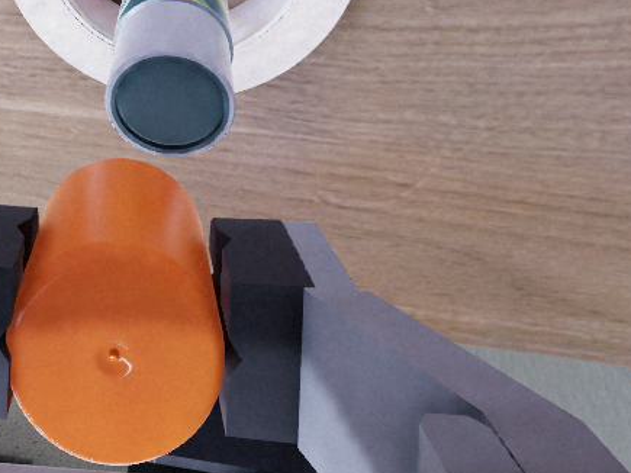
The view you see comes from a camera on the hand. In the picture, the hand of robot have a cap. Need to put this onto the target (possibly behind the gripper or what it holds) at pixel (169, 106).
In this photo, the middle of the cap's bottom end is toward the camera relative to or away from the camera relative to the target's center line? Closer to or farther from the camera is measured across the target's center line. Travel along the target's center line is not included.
Away

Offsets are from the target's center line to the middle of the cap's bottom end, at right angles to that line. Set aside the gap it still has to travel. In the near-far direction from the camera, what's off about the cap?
It's too far from the camera.
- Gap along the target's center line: 18.8 mm

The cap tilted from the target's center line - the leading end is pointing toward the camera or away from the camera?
Away

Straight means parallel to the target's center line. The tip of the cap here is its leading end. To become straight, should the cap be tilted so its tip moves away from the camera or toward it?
It should be tilted so its tip moves toward the camera.

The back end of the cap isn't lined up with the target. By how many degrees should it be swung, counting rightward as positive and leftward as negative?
-3°

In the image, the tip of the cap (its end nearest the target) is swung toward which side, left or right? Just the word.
left

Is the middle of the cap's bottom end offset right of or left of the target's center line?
Left

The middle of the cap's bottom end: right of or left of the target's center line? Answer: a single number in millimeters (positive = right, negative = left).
-6.2
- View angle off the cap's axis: 30 degrees
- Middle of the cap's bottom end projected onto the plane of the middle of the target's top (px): (132, 153)
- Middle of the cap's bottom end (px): (120, 239)
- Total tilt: 21 degrees
